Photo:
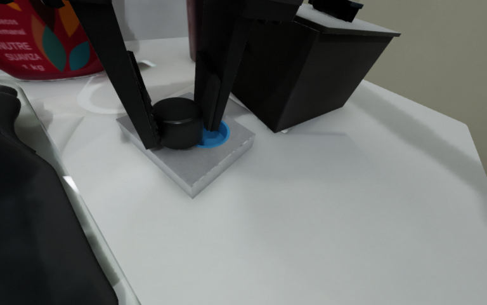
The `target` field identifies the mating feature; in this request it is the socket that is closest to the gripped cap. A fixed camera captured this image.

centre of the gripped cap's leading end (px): (181, 134)
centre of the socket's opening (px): (206, 130)
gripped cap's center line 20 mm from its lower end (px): (177, 112)
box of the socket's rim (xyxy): [183, 117, 227, 145]
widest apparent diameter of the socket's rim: 44 px
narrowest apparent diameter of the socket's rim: 29 px
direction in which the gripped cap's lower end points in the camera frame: [-0.14, 0.69, 0.71]
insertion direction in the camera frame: [-0.17, 0.65, 0.74]
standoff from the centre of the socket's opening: 2.9 mm
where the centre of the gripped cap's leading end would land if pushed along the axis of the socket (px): (181, 137)
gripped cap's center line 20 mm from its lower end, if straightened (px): (178, 113)
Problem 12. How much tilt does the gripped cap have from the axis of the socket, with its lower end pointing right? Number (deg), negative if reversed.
+1
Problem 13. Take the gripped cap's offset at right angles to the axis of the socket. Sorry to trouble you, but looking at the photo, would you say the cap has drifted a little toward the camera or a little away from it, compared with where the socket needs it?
toward
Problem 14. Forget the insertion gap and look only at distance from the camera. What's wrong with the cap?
Too close to the camera.
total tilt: 3 degrees
